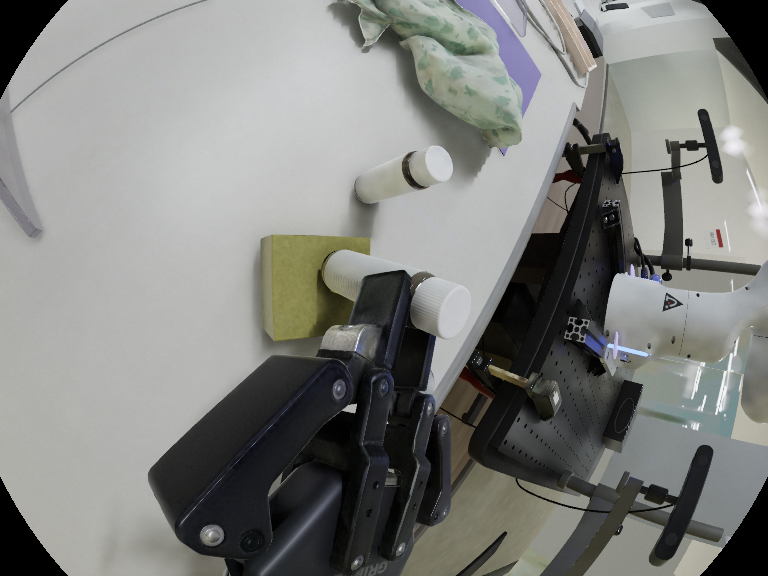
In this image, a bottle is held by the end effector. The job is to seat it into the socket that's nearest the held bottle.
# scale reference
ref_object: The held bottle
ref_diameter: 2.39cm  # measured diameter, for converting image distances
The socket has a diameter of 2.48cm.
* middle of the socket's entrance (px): (340, 271)
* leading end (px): (339, 270)
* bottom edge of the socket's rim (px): (338, 293)
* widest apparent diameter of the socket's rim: 44 px
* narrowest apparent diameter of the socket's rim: 39 px
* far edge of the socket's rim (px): (359, 273)
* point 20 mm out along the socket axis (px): (357, 273)
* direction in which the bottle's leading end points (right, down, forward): [-0.66, -0.25, 0.71]
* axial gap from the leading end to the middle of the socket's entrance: 4.2 mm
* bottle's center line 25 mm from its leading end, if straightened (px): (361, 272)
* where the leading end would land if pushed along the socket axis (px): (336, 269)

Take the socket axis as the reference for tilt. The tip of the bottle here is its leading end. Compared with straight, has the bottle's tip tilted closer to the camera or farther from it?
Closer to the camera.

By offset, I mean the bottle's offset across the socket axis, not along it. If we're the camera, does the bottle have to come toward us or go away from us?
away from us

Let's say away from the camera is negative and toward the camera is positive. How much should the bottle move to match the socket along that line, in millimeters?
-3.0 mm
